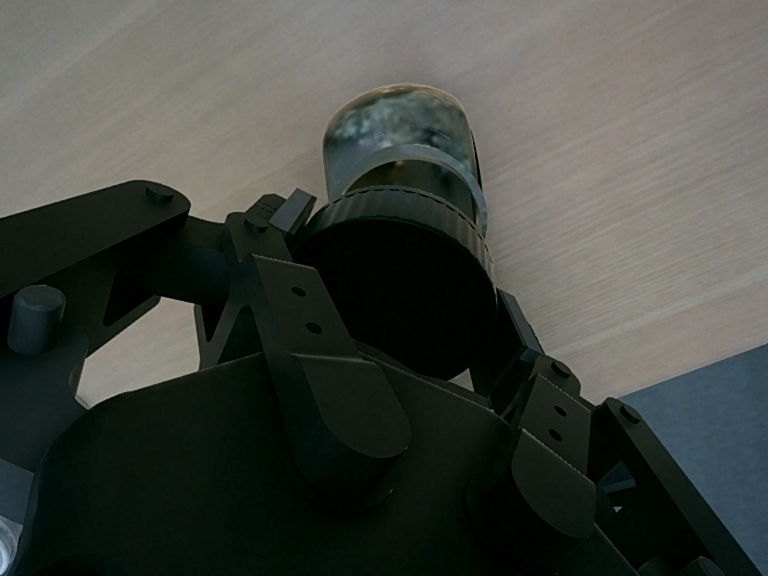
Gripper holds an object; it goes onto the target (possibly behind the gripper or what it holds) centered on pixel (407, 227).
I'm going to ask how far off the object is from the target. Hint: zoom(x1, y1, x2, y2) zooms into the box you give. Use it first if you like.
zoom(260, 60, 580, 380)
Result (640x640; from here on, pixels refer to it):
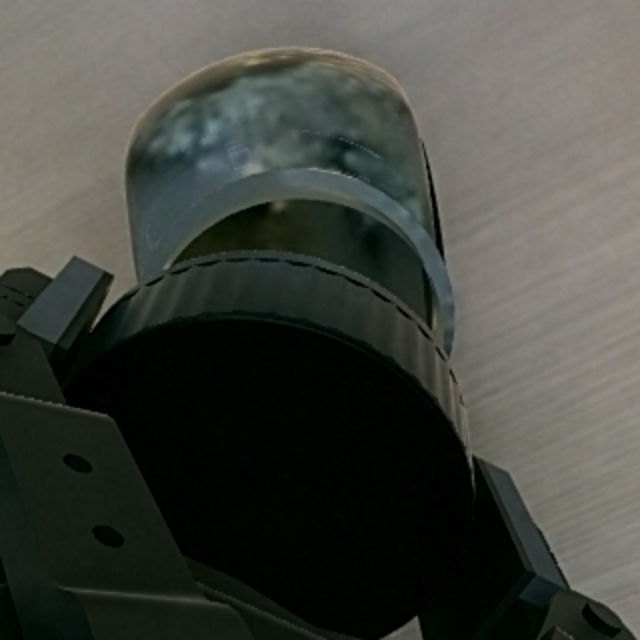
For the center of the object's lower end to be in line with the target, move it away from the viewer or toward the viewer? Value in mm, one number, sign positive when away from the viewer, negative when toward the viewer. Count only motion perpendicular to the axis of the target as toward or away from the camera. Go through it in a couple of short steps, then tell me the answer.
Leading end at (262, 438), target at (294, 334)
Gap along the axis ≈ 36.3 mm
Pushed straight on, it lands at (261, 354)
Its miss has a component of 18.3 px away from the viewer
Scale that way ≈ 4.8 px/mm
Offset = 18.3 / 4.8 = 3.8 mm
Final answer: -3.8
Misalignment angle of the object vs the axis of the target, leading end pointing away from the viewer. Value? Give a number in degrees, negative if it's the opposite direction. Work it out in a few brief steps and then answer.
If it were straight, the object would be seen about 27° from end-on
It's seen about 34° from end-on
Its rear end leans 34 - 27 = 7° away from the viewer, so its leading end points toward the viewer
Final answer: -7
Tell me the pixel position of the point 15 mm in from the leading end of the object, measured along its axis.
(253, 494)
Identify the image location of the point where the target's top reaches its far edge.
(302, 474)
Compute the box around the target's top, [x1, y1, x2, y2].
[134, 168, 454, 474]
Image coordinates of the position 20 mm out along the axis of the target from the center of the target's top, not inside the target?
(298, 374)
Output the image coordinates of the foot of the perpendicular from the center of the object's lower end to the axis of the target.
(303, 413)
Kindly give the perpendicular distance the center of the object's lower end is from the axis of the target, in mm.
7.7 mm
